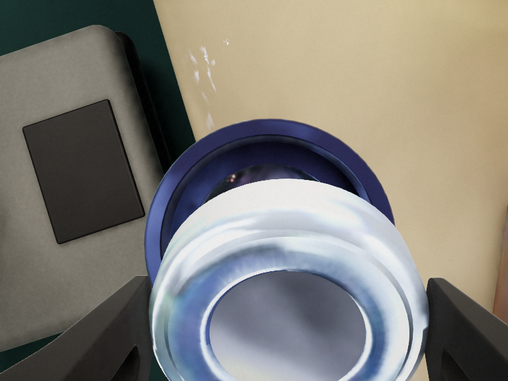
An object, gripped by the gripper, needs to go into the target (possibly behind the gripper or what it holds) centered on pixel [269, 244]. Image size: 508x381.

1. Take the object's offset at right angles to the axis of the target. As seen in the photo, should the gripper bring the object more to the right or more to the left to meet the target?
It should bring it more to the left.
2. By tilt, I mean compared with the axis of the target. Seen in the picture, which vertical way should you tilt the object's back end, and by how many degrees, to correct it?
Up, 27.1°
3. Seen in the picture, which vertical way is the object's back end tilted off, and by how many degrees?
Down, 27.1°
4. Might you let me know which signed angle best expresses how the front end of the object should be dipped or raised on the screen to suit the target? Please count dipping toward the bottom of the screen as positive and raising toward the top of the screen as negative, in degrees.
+27.1°
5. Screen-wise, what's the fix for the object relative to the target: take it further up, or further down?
Take it further up on the screen.
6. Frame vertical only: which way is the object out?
Toward the bottom
